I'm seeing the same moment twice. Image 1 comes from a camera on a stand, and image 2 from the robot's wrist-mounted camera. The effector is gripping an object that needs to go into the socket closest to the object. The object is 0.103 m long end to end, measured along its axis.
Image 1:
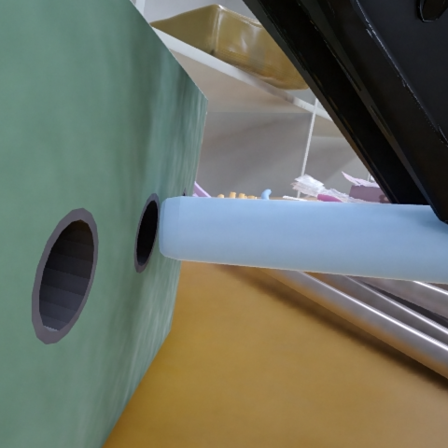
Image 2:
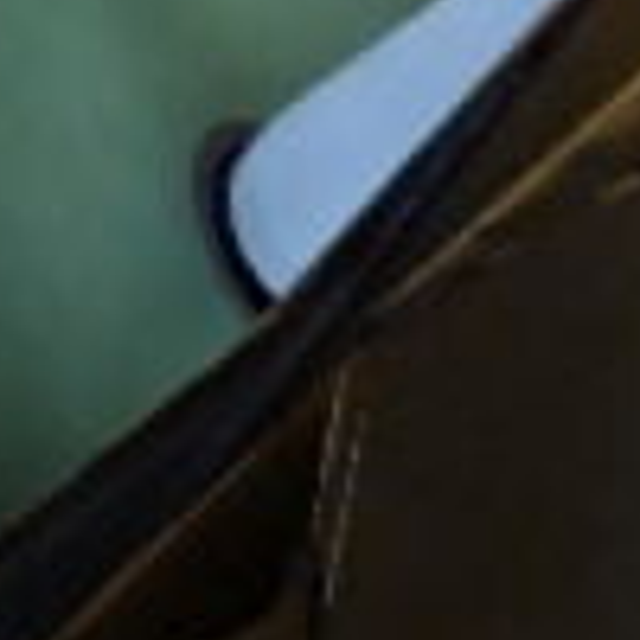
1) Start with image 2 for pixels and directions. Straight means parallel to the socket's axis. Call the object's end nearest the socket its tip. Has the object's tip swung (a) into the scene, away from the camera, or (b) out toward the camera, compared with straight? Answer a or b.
a
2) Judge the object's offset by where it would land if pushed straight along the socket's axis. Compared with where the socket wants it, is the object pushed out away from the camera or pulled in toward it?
Pulled in
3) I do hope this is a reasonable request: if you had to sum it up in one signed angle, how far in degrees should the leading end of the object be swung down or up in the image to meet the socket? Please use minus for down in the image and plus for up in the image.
+4.2°
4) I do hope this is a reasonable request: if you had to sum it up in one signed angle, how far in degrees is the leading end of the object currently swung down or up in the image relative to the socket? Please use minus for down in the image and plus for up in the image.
-4.2°
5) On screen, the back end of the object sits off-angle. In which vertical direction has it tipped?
Up
